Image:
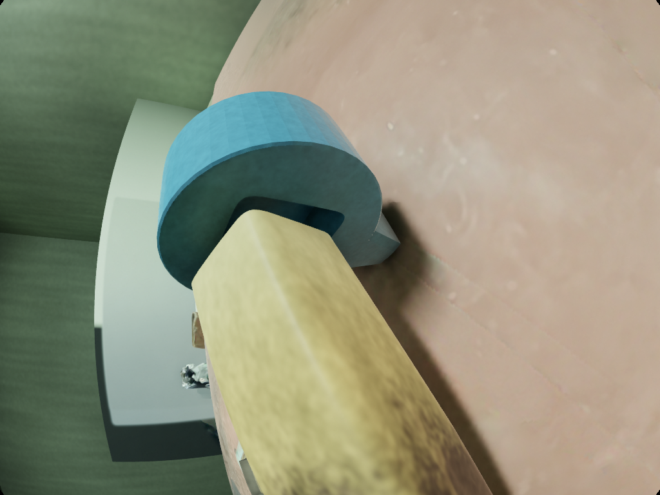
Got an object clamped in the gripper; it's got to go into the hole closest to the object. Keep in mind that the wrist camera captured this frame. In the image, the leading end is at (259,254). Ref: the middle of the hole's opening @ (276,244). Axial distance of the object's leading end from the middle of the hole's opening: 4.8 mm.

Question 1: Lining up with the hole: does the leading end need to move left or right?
Right
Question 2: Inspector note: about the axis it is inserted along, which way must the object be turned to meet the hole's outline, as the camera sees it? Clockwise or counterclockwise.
counterclockwise
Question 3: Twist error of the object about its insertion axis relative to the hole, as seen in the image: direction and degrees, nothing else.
clockwise 15.5°
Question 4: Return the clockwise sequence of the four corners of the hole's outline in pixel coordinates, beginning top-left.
(240,192), (350,213), (299,276), (208,273)
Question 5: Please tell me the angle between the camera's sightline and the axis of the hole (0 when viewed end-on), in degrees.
53.6
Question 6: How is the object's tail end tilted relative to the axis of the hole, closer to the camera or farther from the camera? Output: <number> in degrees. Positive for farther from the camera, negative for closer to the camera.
1.9
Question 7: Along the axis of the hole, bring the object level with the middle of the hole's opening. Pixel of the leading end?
(257,243)
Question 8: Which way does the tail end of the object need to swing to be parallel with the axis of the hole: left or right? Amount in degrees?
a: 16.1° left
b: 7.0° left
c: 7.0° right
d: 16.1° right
b
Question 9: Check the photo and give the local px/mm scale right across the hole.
2.9
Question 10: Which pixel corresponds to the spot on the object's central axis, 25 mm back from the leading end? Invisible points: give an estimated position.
(289,322)
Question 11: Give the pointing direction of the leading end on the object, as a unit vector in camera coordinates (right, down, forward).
[-0.45, -0.76, 0.47]
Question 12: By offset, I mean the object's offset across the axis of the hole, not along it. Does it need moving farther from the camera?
Yes.
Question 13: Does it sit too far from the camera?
No.
